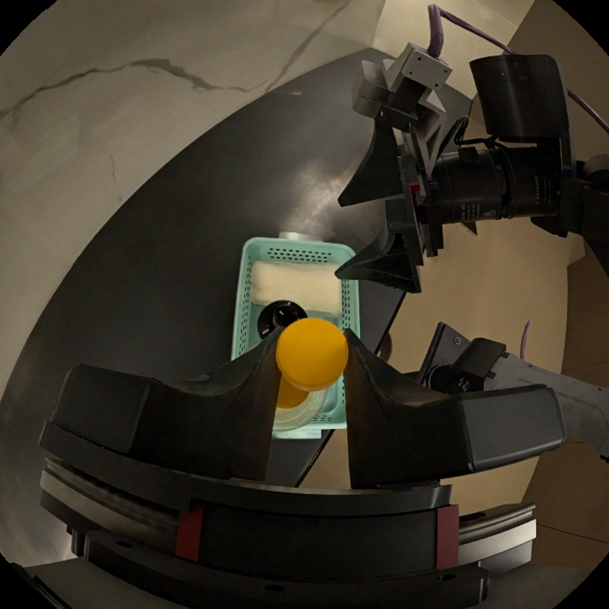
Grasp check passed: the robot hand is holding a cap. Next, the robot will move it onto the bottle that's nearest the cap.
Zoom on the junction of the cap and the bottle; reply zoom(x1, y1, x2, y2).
zoom(210, 270, 370, 430)
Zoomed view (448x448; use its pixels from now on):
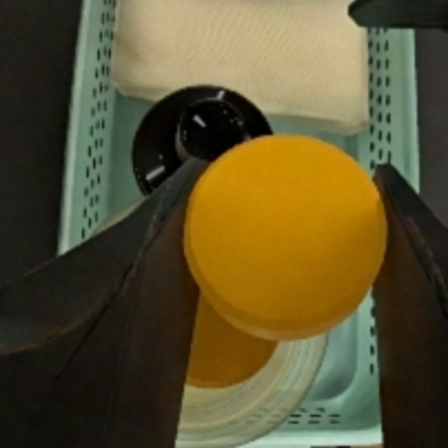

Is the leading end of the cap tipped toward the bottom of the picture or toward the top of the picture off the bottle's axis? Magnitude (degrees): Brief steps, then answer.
Leading end at x=285, y=249
10 mm back along its center line: x=285, y=235
If it were straight, that would be at x=295, y=243
The difference has a component of 8.2 px toward the top of the picture
At about 6.04 px/mm, that's 8.2 / 6.04 = 1.4 mm
Its rear end leans asin(1.4 / 10) = 8° that way, so its leading end points toward the bottom of the picture
So: 8° down

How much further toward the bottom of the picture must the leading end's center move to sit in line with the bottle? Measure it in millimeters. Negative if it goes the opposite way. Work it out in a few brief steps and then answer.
Leading end at x=285, y=249, bottle at x=213, y=316
Gap along the axis ≈ 23.5 mm
Pushed straight on, it lands at x=267, y=261
Its miss has a component of 55.9 px toward the top of the picture
Scale that way ≈ 4.84 px/mm
Offset = 55.9 / 4.84 = 11.5 mm
So: +11.5

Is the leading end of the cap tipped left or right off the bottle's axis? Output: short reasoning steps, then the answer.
Leading end at x=285, y=249
10 mm back along its center line: x=285, y=235
If it were straight, that would be at x=295, y=243
The difference has a component of 10.4 px left
At about 6.03 px/mm, that's 10.4 / 6.03 = 1.7 mm
Its rear end leans asin(1.7 / 10) = 10° that way, so its leading end points right
So: Right

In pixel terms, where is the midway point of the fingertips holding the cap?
x=289, y=154

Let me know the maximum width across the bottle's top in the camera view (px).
134

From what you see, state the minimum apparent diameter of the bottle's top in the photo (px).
129

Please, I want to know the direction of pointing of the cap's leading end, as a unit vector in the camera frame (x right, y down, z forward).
[0.04, 0.43, 0.90]

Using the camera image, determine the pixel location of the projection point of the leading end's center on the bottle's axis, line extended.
x=222, y=314
